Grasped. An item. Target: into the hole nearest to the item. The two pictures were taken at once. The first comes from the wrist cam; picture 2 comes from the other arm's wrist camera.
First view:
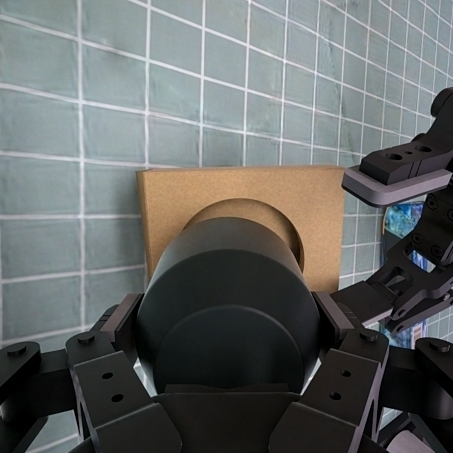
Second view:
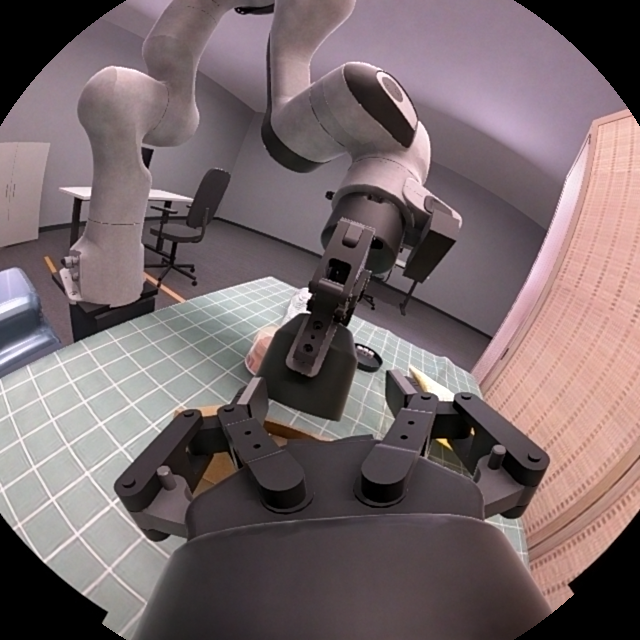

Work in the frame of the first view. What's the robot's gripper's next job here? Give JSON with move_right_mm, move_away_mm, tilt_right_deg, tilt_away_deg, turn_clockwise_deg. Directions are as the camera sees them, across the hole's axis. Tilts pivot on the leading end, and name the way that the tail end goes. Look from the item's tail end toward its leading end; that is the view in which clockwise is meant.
{"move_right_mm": 7.2, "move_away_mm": -4.4, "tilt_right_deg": 0, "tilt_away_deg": 1, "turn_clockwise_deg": 0}
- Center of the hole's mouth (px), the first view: (239, 262)
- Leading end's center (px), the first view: (227, 288)
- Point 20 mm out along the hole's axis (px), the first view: (240, 275)
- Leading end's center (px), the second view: (295, 404)
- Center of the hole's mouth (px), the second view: (289, 436)
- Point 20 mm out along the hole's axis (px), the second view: (297, 413)
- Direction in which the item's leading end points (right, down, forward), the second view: [-0.35, 0.91, -0.24]
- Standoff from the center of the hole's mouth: 25.3 mm
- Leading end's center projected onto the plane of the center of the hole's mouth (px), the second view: (284, 433)
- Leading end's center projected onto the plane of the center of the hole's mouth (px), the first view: (227, 270)
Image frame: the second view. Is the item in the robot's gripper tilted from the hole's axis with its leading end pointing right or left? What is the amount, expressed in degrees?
1.3° left
